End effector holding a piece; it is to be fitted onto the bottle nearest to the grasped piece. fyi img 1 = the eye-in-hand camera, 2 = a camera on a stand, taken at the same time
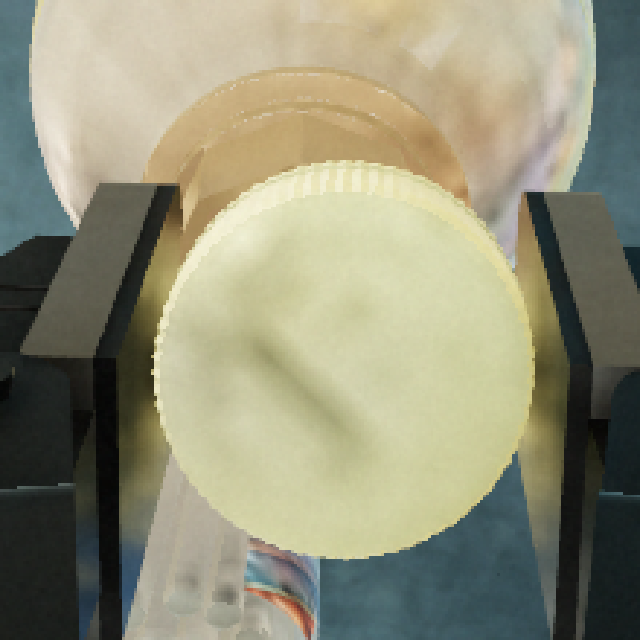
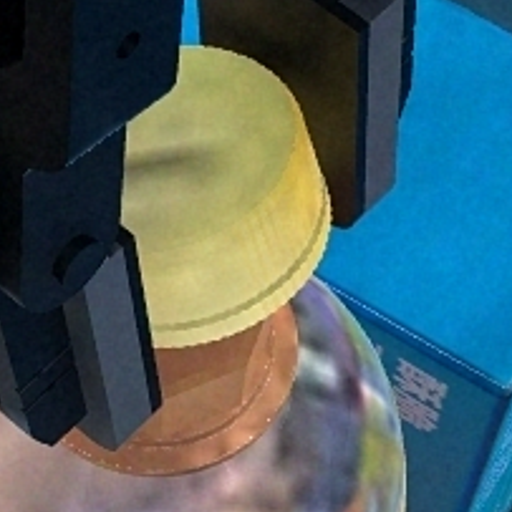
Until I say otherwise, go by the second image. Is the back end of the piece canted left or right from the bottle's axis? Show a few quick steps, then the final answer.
Leading end at [188, 234]
10 mm back along its center line: [167, 170]
If it were straight, that would be at [192, 187]
The difference has a component of 27.0 px left
At about 9.94 px/mm, that's 27.0 / 9.94 = 2.7 mm
Its back end leans asin(2.7 / 10) = 16° that way, so its leading end points right
Answer: Left

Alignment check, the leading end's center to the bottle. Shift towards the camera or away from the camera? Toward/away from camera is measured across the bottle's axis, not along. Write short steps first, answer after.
The second image: leading end at [188, 234], bottle at [159, 292]
The first image: leading end at [347, 338], bottle at [301, 291]
Let g be the gap along the axis, d the offset away from the second image's camera, and s the offset to the right in the second image
s ≈ 2.5 mm
In the second image it looks 6.3 mm out along the axis: 0.46 g + 0.89 d - 0.01 s = 6.3
In the first image it looks 3.9 mm out along the axis: 0.5 g - 0.56 d + 0.66 s = 3.9
Solving: g = 7.9 mm, d = 3.0 mm
Answer: Towards

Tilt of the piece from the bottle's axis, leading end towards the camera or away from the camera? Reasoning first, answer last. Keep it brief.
Leading end at [188, 234]
10 mm back along its center line: [167, 170]
If it were straight, that would be at [192, 187]
The difference has a component of 17.6 px away from the camera
At about 8.61 px/mm, that's 17.6 / 8.61 = 2.0 mm
Its back end leans asin(2.0 / 10) = 12° that way, so its leading end points towards the camera
Answer: Towards

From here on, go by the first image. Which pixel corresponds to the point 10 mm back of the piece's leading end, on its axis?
[347, 365]

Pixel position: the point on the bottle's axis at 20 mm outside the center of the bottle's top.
[298, 421]

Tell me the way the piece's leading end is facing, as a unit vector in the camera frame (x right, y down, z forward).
[-0.04, -0.07, 1.00]

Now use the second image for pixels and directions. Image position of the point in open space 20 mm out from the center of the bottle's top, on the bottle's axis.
[166, 200]

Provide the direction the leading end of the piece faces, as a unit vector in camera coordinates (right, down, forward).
[0.17, 0.62, 0.76]

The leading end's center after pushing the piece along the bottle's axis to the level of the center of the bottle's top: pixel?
[185, 269]

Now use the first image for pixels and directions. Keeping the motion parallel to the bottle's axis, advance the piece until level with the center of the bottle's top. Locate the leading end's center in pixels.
[346, 291]

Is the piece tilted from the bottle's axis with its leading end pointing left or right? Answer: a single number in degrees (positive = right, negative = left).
1
